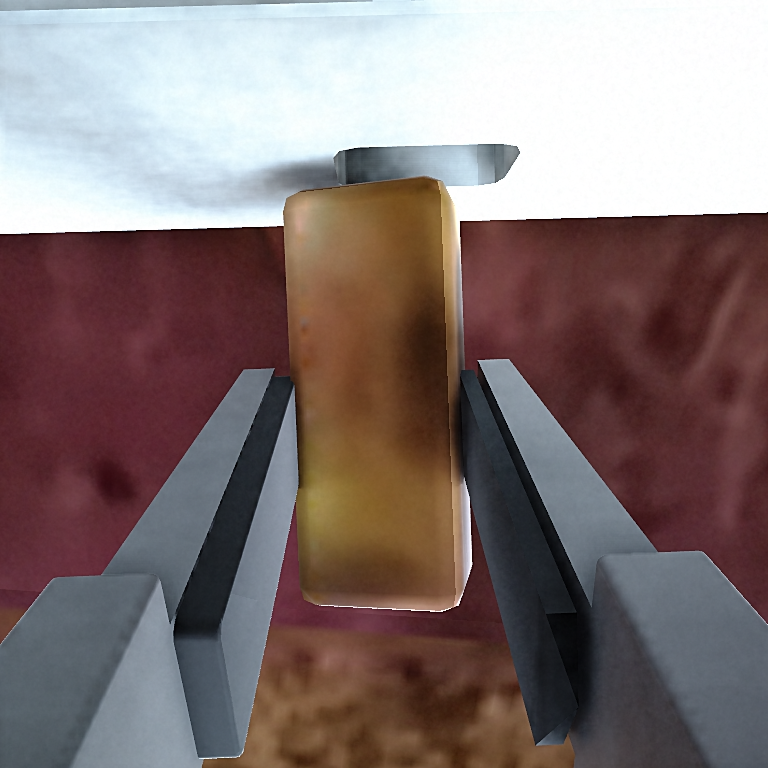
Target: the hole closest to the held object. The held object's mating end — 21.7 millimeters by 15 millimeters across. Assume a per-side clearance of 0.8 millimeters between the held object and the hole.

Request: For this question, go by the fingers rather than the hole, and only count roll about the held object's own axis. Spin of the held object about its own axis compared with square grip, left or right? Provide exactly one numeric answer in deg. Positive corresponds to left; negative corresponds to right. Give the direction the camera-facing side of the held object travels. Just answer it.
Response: 14.0
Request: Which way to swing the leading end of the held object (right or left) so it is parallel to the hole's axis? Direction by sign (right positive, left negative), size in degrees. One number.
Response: 0.7
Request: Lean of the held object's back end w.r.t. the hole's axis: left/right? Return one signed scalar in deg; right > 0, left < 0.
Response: 0.7
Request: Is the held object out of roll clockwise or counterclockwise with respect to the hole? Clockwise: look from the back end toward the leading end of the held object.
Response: Counterclockwise
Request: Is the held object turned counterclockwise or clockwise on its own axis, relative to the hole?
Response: Counterclockwise
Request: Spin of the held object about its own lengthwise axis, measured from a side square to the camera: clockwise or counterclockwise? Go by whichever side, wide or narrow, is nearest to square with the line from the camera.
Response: Counterclockwise
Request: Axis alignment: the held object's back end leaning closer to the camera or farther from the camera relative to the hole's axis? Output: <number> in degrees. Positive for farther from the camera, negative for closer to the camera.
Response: 0.6
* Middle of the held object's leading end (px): [372, 192]
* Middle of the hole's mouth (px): [424, 168]
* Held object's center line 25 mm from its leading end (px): [380, 381]
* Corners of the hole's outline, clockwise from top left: [331, 148], [526, 142], [500, 185], [339, 189]
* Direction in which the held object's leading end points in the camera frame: [-0.04, -1.00, -0.03]
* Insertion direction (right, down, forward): [-0.03, -1.00, -0.02]
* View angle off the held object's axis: 74.4 deg
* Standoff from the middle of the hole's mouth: 3.0 mm
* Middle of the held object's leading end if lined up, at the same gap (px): [424, 191]
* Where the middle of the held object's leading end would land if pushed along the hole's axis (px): [371, 169]
